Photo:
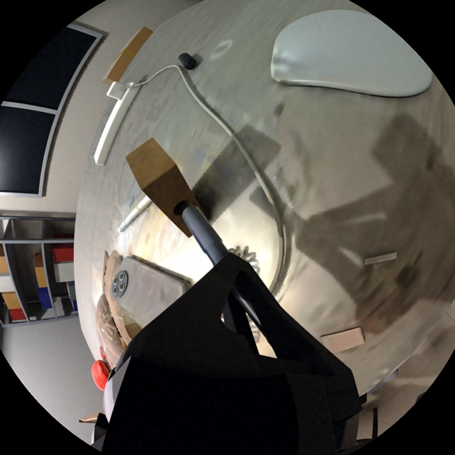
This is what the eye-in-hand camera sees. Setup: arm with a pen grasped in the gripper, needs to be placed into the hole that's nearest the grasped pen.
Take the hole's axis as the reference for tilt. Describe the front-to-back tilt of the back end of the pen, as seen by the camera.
Leaning toward the camera
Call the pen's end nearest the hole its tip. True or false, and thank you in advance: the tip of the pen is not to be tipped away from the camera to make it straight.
True
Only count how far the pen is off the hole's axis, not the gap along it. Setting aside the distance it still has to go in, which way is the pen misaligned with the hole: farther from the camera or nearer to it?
Nearer
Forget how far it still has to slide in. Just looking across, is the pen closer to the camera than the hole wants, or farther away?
closer
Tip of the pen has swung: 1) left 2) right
2
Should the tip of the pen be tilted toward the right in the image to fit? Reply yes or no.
no
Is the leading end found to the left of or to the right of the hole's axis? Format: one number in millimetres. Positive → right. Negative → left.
2.5
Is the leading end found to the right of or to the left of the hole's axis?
right
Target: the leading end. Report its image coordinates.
(189, 211)
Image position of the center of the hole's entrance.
(182, 207)
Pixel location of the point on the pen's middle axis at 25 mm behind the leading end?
(205, 235)
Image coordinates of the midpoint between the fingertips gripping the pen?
(230, 267)
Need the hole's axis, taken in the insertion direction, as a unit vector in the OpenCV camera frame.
[-0.60, -0.69, 0.40]
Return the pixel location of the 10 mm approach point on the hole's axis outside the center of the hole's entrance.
(189, 216)
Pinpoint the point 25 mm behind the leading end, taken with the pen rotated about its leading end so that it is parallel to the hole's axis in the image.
(208, 236)
